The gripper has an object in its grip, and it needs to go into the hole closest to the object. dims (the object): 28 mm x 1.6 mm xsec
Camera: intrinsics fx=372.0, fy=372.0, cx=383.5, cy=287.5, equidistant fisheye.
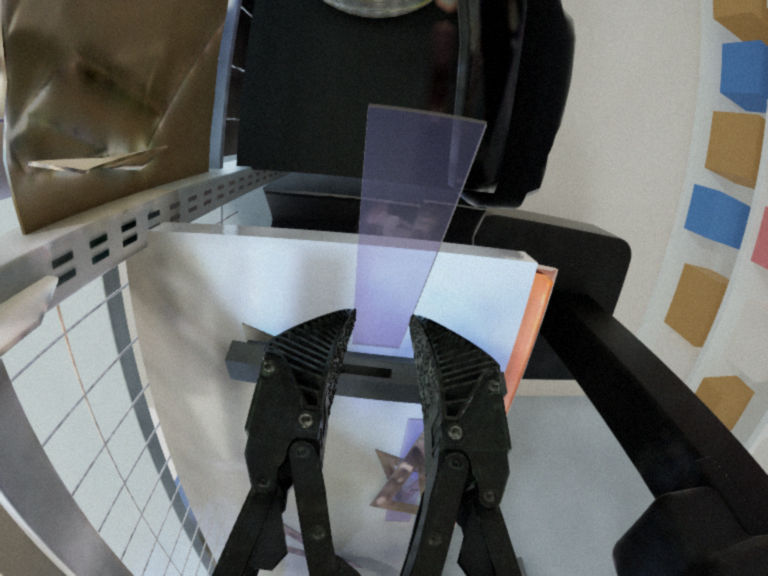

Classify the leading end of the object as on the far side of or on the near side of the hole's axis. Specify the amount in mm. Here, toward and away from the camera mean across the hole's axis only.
far side, 12 mm
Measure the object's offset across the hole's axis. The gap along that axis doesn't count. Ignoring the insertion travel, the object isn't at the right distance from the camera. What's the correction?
Bring it closer to the camera.
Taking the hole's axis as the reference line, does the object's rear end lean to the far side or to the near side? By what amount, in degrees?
near side, 19 degrees
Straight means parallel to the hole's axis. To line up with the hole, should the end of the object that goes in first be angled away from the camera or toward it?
toward
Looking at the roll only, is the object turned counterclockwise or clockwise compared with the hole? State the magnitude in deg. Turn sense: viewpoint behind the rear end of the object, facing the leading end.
0 degrees
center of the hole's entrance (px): (364, 370)
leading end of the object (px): (375, 345)
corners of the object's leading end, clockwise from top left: (352, 341), (399, 346), (398, 349), (352, 344)
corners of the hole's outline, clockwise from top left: (336, 362), (391, 369), (391, 378), (335, 372)
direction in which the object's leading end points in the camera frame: [-0.10, 0.47, 0.88]
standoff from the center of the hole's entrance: 11 mm
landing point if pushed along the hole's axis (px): (373, 356)
